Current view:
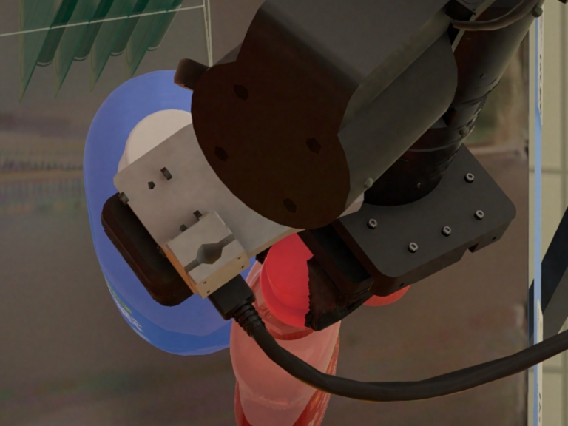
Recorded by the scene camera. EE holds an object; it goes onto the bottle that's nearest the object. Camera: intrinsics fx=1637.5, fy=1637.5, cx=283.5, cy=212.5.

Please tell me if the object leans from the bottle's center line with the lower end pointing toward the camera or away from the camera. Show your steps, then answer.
Lower end at (305, 285)
20 mm back along its center line: (301, 268)
If it were straight, that would be at (306, 270)
The difference has a component of 1.8 px away from the camera
At about 2.38 px/mm, that's 1.8 / 2.38 = 0.8 mm
Its rear end leans asin(0.8 / 20) = 2° that way, so its lower end points toward the camera
Final answer: toward
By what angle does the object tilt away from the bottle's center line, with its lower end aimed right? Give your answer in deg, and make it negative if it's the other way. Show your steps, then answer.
Lower end at (305, 285)
20 mm back along its center line: (301, 268)
If it were straight, that would be at (306, 270)
The difference has a component of 4.6 px left
At about 2.5 px/mm, that's 4.6 / 2.5 = 1.8 mm
Its rear end leans asin(1.8 / 20) = 5° that way, so its lower end points right
Final answer: 5
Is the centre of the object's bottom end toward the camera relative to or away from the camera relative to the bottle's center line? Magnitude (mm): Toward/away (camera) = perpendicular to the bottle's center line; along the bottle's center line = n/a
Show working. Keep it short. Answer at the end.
Lower end at (305, 285), bottle at (287, 294)
Gap along the axis ≈ 3.7 mm
Pushed straight on, it lands at (305, 288)
Its miss has a component of 6.7 px away from the camera
Scale that way ≈ 2.32 px/mm
Offset = 6.7 / 2.32 = 2.9 mm
Final answer: 2.9 mm away
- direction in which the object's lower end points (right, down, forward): [0.09, 0.38, 0.92]
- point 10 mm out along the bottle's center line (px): (287, 287)
